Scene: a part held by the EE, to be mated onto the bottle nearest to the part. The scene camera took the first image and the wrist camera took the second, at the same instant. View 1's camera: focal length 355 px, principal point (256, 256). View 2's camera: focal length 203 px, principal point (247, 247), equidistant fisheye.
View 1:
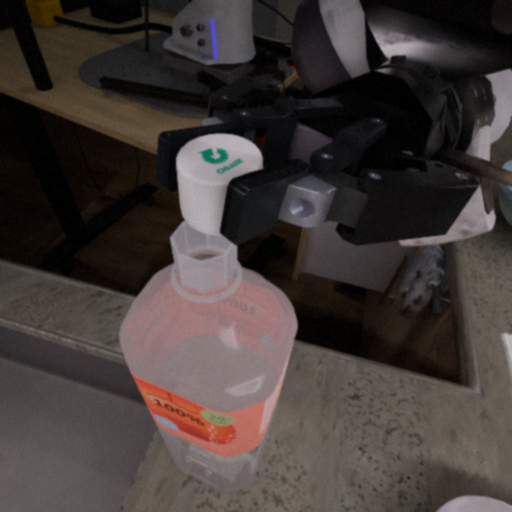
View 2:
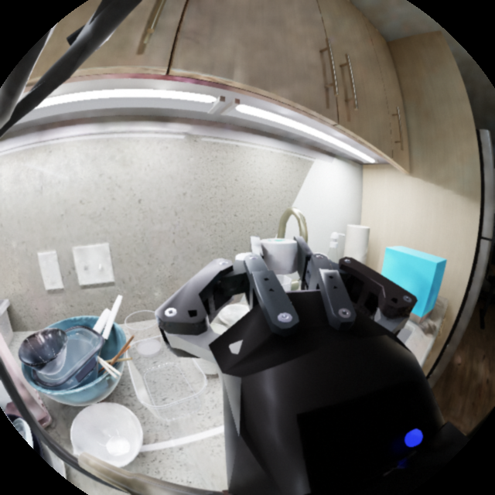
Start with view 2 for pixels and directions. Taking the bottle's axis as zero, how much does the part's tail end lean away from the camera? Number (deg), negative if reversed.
3
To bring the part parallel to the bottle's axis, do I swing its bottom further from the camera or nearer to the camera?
further
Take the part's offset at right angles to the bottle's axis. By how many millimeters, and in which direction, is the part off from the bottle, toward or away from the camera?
9 mm toward the camera
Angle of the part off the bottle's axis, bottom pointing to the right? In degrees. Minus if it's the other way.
1
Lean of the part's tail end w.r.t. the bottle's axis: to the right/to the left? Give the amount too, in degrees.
left, 1°
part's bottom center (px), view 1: (223, 205)
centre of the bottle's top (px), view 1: (203, 237)
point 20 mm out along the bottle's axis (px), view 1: (200, 199)
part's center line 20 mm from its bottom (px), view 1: (220, 163)
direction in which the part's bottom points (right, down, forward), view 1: [-0.02, 0.63, 0.77]
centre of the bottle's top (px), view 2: (276, 279)
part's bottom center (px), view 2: (277, 269)
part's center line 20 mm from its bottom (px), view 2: (278, 244)
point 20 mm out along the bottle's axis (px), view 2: (278, 257)
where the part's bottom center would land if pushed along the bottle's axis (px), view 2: (276, 283)
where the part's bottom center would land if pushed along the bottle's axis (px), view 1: (223, 229)
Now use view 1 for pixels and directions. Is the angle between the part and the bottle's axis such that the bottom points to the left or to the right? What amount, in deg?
right, 2°
